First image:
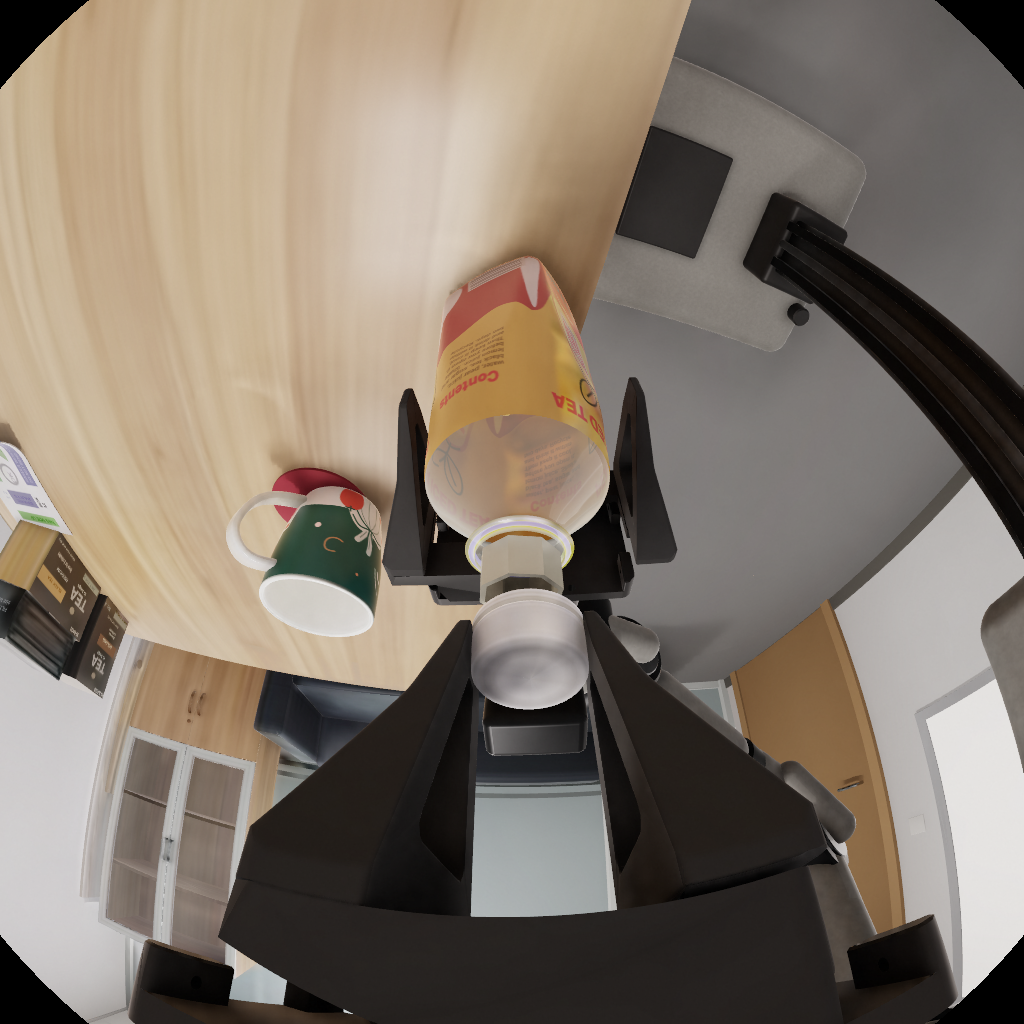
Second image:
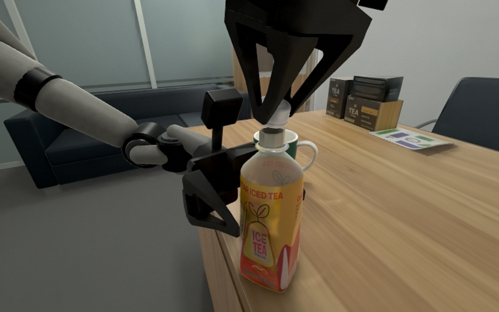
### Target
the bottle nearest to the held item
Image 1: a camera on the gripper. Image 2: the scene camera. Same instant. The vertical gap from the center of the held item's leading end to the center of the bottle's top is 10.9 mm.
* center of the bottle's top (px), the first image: (521, 596)
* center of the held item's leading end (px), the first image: (528, 631)
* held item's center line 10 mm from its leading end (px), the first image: (529, 659)
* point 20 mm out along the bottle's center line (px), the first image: (522, 662)
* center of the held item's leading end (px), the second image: (270, 119)
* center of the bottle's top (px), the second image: (272, 130)
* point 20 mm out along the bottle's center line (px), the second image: (272, 108)
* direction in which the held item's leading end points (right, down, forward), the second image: [-0.16, 0.76, 0.63]
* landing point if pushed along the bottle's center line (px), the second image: (270, 130)
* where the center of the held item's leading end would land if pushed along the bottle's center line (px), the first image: (527, 596)

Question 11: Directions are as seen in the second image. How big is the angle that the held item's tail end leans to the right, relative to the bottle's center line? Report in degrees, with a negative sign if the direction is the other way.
12

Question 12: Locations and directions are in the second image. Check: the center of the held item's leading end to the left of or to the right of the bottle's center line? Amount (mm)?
1.4 mm left

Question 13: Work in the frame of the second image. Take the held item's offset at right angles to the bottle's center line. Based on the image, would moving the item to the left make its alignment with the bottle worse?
Yes

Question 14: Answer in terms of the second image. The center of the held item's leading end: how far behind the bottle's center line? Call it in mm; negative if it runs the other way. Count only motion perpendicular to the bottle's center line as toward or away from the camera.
-1.1

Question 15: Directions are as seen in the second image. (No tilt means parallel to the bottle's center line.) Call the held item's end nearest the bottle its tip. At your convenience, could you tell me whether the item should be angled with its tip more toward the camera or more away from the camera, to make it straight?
Toward

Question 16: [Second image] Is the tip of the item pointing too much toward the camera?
No

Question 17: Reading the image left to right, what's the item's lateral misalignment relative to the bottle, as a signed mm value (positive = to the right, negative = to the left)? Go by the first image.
+1.8 mm

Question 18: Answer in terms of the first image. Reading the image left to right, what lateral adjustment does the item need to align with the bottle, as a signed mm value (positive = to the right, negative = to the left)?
-1.8 mm
